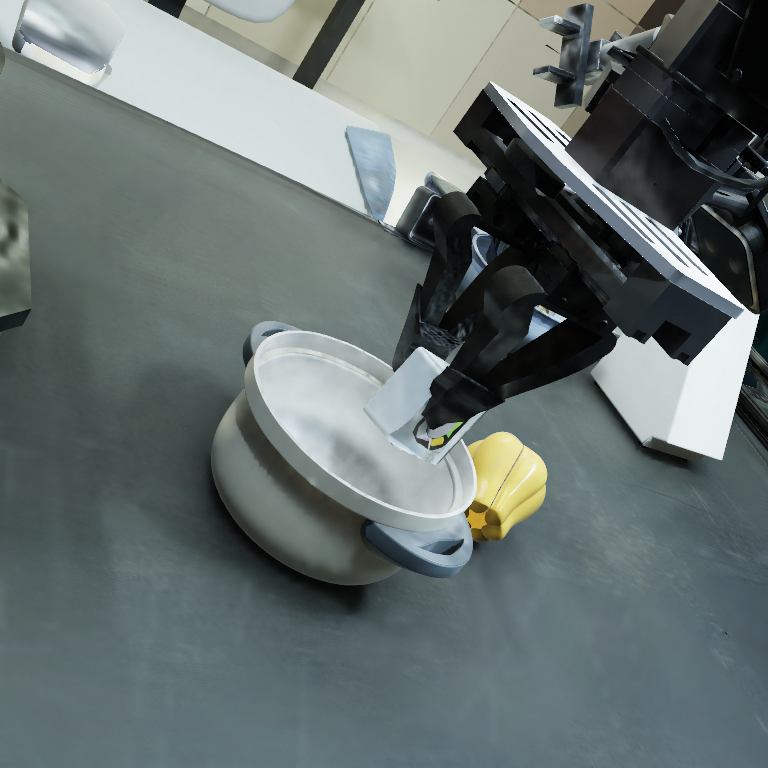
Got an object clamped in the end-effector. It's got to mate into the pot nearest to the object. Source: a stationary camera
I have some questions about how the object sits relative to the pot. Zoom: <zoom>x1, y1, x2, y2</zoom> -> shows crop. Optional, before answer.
<zoom>150, 230, 620, 700</zoom>
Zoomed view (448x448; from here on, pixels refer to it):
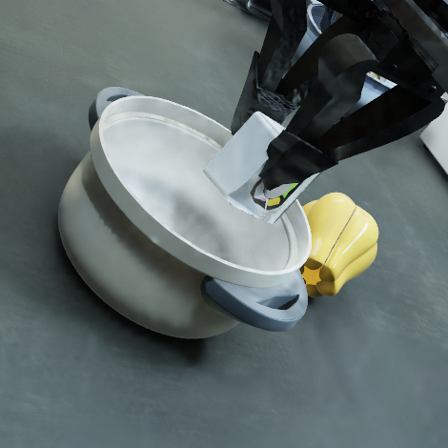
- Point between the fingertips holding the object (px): (251, 164)
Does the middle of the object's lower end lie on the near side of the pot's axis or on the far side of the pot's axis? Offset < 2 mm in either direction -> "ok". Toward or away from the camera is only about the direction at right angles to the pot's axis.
Near side
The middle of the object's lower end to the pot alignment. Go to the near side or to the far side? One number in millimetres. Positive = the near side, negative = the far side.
-14.2
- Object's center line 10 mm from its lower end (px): (252, 182)
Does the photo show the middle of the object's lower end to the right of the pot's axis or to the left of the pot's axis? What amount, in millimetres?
15.6 mm right
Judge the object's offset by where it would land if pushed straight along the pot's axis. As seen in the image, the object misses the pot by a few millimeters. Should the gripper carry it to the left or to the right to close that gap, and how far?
To the left, 15.6 mm
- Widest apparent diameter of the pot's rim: 243 px
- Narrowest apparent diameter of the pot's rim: 112 px
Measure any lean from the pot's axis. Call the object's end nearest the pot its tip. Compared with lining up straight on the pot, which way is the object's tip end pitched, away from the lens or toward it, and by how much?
Toward the lens, 15°
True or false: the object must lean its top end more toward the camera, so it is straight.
True
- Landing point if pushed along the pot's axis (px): (227, 211)
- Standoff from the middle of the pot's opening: 8.3 mm
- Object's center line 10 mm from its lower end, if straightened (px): (250, 183)
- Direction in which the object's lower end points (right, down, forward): [-0.66, 0.73, 0.19]
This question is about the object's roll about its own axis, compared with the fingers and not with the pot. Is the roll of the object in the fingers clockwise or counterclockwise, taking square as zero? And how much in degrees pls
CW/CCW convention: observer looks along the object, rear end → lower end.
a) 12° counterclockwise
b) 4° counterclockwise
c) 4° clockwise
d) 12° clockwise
a
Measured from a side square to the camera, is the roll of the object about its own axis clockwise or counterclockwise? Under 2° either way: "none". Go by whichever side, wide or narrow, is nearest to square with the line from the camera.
Clockwise
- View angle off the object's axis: 77°
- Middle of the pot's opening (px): (209, 179)
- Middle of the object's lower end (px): (237, 198)
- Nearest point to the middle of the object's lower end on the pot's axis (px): (219, 166)
